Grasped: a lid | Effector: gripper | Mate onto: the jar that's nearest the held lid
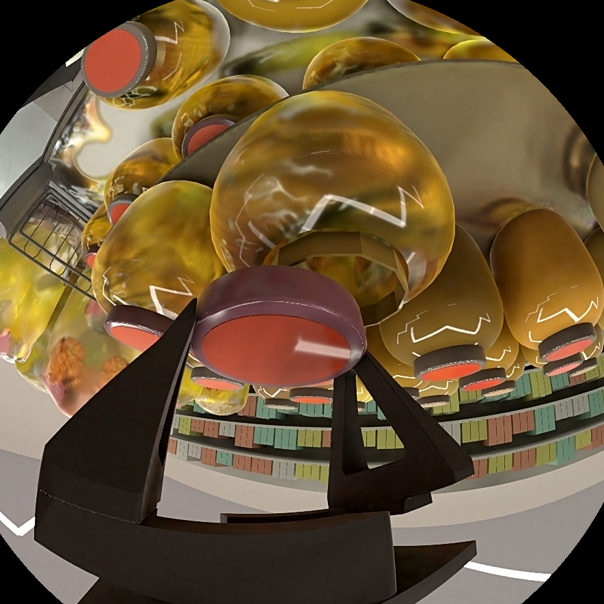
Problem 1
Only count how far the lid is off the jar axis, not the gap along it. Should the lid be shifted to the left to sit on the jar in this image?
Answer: No

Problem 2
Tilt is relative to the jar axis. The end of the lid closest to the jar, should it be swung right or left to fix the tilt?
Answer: It should be swung right.

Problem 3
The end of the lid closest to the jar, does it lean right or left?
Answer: It leans left.

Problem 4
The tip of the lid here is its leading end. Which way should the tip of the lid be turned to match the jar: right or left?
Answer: Right

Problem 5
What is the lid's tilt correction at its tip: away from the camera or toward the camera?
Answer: The tip needs 8° toward the camera.

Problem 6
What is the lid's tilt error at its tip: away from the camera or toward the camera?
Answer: The tip is off by 8° away from the camera.

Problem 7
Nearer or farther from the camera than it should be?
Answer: farther
